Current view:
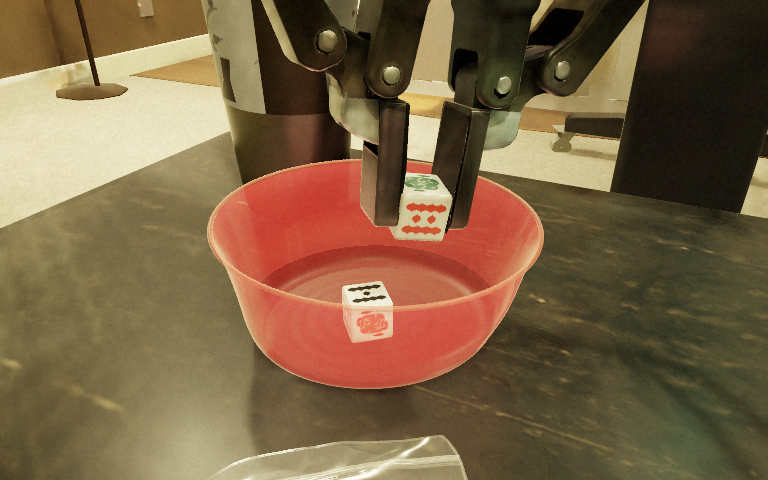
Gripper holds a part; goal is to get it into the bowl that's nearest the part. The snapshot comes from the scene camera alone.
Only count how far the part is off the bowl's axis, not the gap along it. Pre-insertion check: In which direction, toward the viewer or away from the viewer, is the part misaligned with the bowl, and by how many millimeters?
Toward the viewer, 26 mm
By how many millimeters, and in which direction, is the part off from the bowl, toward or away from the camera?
26 mm toward the camera
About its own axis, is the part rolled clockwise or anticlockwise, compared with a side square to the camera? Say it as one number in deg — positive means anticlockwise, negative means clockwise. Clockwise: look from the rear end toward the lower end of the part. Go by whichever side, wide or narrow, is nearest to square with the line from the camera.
22
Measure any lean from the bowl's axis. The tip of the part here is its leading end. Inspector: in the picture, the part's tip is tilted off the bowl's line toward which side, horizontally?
Left
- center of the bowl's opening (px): [376, 214]
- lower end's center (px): [411, 228]
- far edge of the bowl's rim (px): [381, 159]
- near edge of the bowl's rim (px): [368, 305]
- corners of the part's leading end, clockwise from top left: [381, 214], [427, 216], [442, 242], [393, 241]
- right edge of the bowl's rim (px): [537, 219]
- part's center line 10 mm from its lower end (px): [418, 200]
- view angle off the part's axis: 62 degrees
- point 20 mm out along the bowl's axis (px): [377, 163]
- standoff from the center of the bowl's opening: 8 mm
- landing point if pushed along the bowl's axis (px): [410, 250]
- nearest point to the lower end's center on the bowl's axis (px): [377, 195]
